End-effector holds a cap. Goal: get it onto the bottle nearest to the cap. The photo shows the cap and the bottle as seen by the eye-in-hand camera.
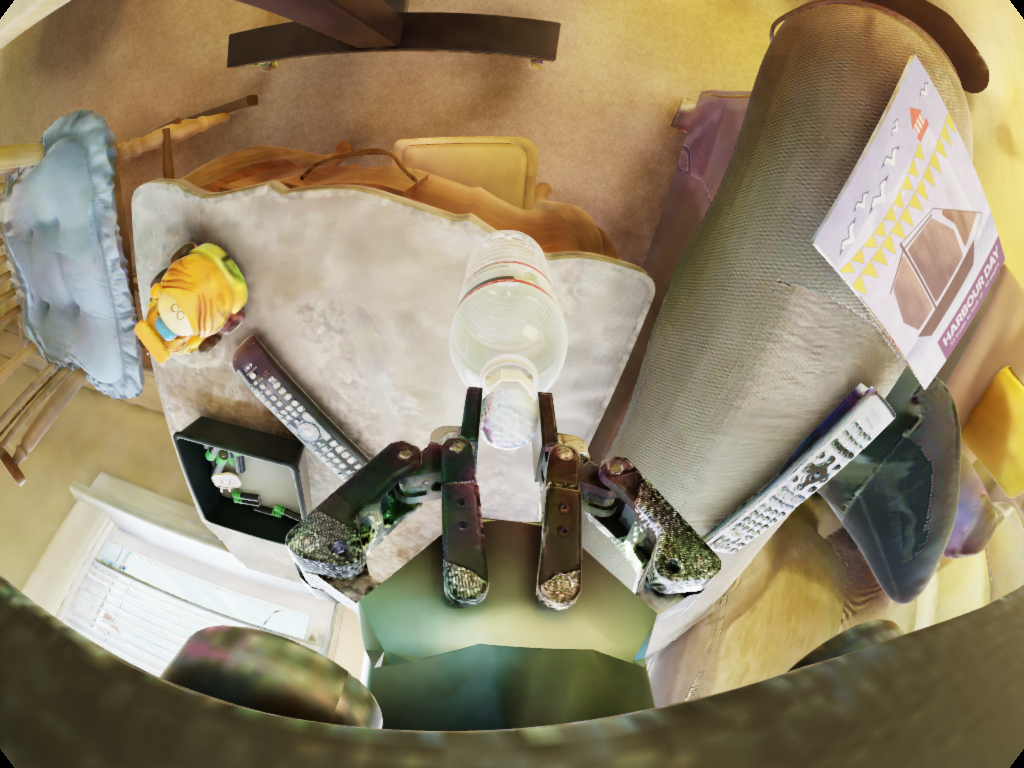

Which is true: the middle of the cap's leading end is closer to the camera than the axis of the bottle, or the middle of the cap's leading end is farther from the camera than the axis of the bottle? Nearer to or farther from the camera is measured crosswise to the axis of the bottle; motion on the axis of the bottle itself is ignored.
Farther
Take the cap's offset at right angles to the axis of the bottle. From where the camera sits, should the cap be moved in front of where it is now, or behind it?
in front
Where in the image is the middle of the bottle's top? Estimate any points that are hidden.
(509, 397)
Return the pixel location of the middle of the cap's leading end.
(507, 413)
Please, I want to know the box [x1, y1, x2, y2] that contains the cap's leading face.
[477, 388, 537, 436]
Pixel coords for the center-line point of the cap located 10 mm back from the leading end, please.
(507, 427)
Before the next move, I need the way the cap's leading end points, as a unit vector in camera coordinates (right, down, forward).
[-0.01, -0.55, 0.84]
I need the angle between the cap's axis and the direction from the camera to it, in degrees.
37
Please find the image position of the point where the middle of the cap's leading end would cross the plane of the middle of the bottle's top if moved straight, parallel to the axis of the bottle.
(507, 408)
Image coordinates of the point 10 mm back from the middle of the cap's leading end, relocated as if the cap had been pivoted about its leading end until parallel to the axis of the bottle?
(507, 427)
